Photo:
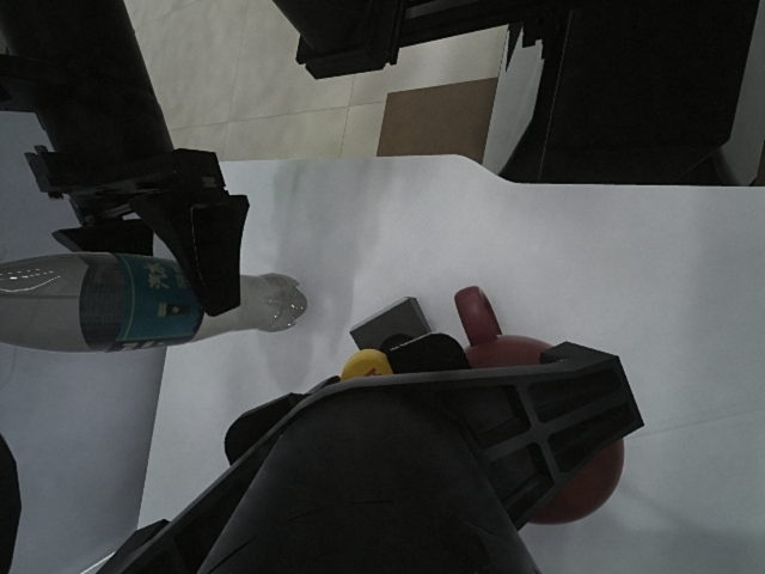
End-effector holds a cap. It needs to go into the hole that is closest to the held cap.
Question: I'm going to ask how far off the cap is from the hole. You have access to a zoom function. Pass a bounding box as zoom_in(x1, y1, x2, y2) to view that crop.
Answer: zoom_in(300, 240, 500, 440)
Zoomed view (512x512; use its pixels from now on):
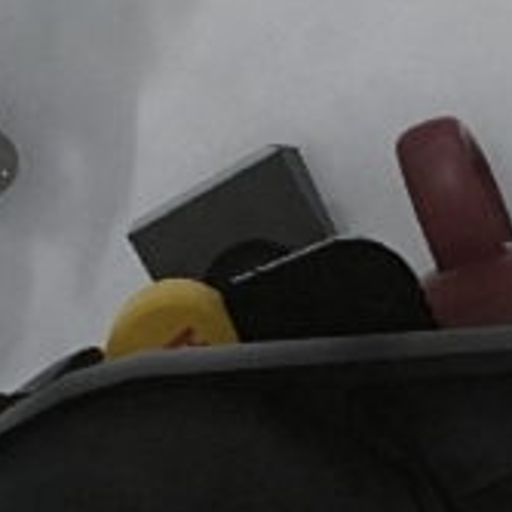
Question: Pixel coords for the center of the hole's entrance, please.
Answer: [258, 296]
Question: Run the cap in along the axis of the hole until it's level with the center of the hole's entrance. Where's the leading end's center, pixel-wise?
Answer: [179, 304]
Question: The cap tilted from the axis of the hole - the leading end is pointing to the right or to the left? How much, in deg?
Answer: 0 degrees
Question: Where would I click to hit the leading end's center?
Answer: [177, 346]
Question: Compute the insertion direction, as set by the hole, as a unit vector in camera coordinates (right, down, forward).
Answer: [-0.03, -0.01, 1.00]
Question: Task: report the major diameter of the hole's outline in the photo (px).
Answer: 115
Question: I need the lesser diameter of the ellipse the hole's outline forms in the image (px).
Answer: 114
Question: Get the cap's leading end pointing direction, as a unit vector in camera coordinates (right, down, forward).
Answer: [-0.03, 0.03, 1.00]
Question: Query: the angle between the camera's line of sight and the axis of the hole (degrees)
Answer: 16
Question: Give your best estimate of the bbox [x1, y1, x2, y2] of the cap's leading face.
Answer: [109, 278, 244, 414]
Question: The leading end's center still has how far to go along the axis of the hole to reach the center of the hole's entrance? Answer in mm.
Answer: Hard to tell at this size: probably 30 to 52 mm. A closer look would help.
